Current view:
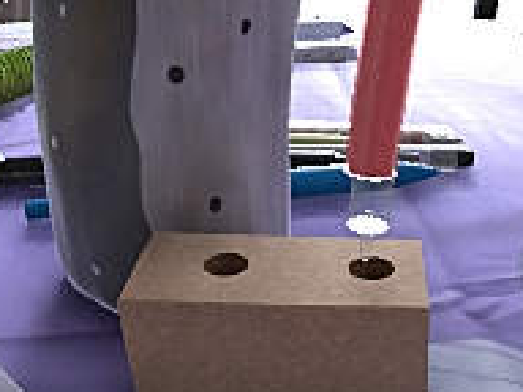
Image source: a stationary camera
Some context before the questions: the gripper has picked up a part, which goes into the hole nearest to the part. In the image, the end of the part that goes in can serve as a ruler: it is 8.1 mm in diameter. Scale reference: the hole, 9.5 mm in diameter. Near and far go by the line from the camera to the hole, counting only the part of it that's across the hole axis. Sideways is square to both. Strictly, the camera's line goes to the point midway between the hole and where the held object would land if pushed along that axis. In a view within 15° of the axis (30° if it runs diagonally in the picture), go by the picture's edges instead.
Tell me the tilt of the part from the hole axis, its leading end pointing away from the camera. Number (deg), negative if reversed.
-1
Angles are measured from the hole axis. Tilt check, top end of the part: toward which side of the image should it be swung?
Left
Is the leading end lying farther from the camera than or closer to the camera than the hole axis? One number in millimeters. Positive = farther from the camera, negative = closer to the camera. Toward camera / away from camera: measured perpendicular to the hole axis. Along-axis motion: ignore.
3
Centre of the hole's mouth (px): (371, 268)
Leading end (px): (364, 259)
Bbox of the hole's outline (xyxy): [347, 256, 395, 280]
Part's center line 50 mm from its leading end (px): (398, 10)
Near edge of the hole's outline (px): (371, 280)
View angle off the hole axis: 61°
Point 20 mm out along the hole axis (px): (373, 174)
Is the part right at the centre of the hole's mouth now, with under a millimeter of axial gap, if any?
Yes
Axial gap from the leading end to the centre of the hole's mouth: 0 mm
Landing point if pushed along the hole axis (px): (364, 259)
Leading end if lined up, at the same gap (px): (371, 267)
